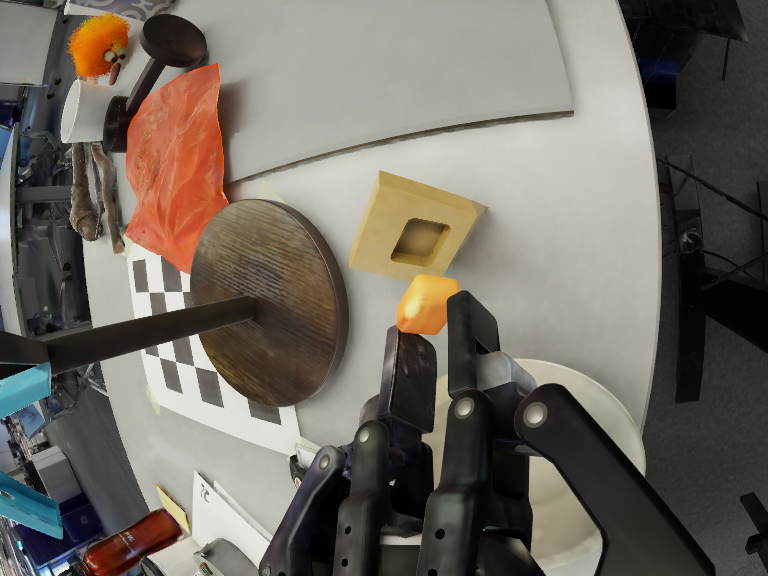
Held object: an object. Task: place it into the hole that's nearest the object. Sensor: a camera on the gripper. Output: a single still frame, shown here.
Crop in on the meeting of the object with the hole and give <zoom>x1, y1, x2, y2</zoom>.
<zoom>320, 160, 500, 340</zoom>
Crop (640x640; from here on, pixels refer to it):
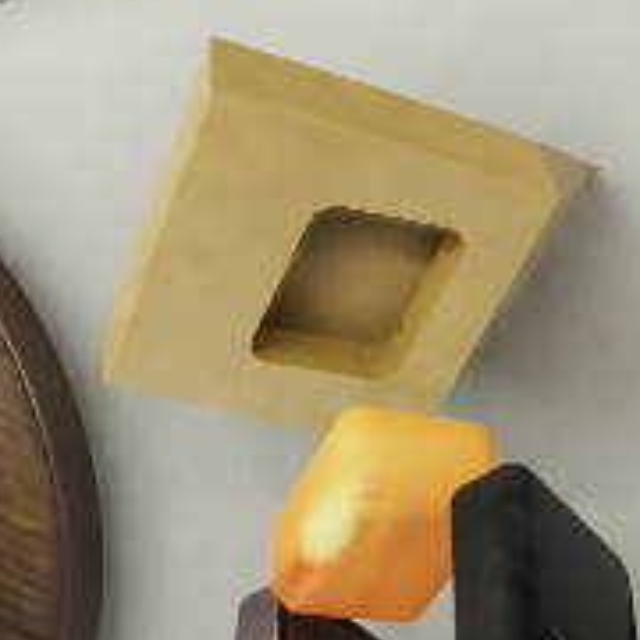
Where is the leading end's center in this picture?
(376, 470)
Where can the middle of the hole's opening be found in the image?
(356, 297)
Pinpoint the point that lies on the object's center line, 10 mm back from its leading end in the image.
(384, 548)
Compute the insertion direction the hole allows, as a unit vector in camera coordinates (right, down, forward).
[-0.01, -0.69, 0.72]
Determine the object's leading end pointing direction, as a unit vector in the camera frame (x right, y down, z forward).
[-0.01, -0.75, 0.67]
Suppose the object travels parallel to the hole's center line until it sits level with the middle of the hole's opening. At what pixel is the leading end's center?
(351, 282)
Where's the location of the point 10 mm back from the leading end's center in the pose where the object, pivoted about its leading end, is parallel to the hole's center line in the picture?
(385, 543)
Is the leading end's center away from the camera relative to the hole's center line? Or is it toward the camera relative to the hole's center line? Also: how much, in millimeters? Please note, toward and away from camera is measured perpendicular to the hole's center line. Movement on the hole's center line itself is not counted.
Toward, 2.3 mm
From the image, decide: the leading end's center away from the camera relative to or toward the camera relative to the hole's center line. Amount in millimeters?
Toward, 2.3 mm
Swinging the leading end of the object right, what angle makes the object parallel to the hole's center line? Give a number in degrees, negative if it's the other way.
-1
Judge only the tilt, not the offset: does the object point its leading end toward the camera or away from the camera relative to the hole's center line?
Toward
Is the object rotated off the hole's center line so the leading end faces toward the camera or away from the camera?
Toward
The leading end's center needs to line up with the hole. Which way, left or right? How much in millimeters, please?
Right, 0.3 mm
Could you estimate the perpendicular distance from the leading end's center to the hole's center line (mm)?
2.3 mm
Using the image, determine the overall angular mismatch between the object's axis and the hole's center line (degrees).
5 degrees
